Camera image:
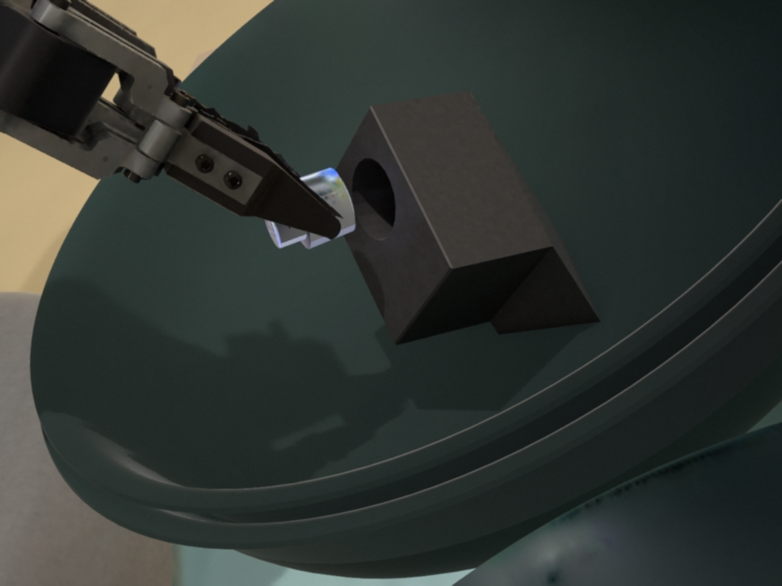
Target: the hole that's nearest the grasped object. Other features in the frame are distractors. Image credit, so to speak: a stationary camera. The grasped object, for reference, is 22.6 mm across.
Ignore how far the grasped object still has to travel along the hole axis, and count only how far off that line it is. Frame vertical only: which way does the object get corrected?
Toward the bottom
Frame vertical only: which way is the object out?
Toward the top
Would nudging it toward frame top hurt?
Yes
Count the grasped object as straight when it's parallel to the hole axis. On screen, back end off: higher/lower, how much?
Lower, 9°
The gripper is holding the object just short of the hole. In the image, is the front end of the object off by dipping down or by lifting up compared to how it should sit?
up
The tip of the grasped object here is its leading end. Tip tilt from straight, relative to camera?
14° toward the camera.
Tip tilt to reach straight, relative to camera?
14° away from the camera.
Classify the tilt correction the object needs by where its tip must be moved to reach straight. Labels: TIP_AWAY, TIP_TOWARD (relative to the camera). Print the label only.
TIP_AWAY
